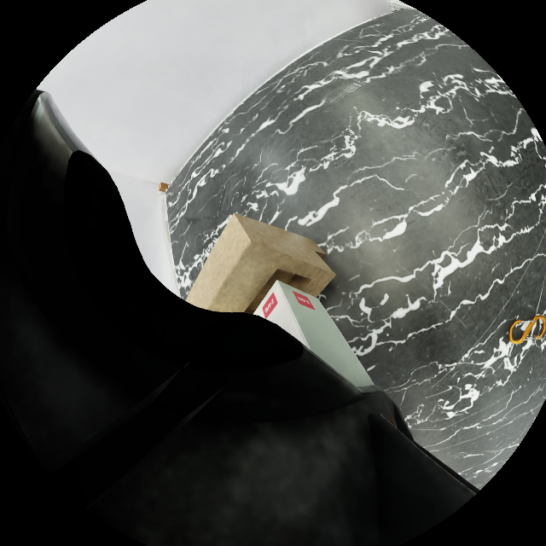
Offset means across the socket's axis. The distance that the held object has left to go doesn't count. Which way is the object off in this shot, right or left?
It's off to the left.
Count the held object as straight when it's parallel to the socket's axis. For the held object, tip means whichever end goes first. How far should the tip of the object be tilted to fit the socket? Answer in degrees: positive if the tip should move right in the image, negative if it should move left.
-5°
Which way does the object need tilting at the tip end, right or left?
Left
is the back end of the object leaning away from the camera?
no
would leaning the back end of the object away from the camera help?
yes
